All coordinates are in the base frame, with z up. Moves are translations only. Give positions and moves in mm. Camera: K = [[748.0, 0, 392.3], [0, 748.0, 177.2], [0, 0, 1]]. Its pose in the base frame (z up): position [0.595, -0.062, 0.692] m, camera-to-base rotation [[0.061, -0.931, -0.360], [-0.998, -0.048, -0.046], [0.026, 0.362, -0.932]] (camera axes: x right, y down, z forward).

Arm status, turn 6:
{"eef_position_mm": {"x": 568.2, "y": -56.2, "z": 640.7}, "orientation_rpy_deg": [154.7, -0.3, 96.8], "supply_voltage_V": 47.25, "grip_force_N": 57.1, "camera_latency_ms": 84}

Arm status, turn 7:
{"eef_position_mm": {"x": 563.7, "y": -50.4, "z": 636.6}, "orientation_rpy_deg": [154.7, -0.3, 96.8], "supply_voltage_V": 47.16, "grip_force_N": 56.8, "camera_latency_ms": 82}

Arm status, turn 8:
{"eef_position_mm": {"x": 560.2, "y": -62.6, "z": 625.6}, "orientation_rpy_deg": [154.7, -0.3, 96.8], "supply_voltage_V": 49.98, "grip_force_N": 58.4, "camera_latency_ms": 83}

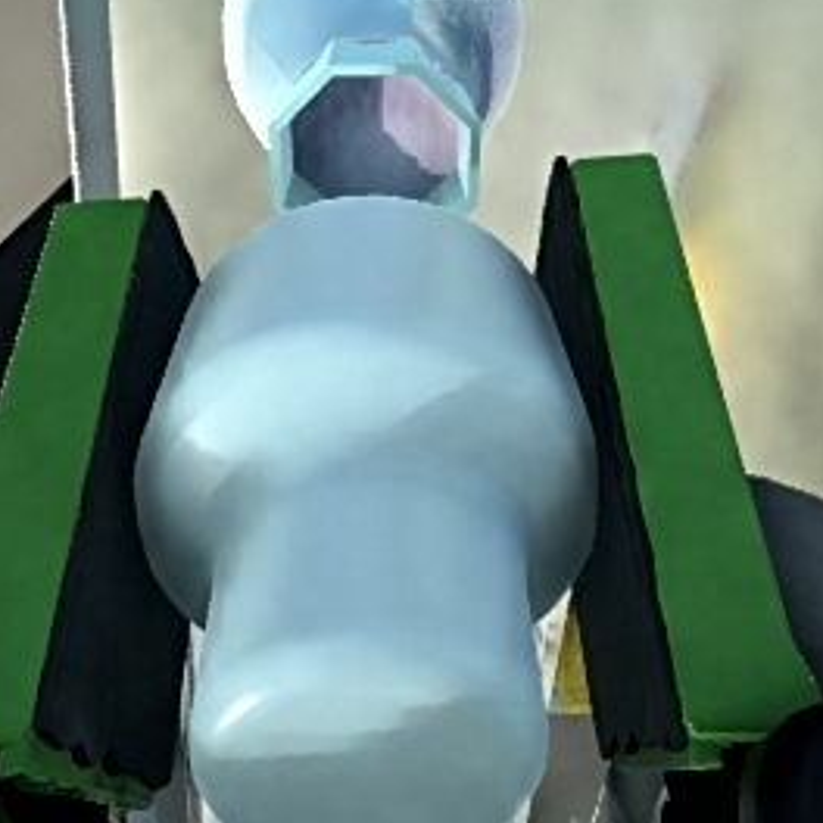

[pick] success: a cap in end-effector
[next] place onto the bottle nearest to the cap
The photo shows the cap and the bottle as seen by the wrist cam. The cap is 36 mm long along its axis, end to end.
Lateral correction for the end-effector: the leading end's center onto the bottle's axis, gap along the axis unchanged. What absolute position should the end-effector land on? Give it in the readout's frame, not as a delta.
{"x": 567.8, "y": -62.8, "z": 625.6}
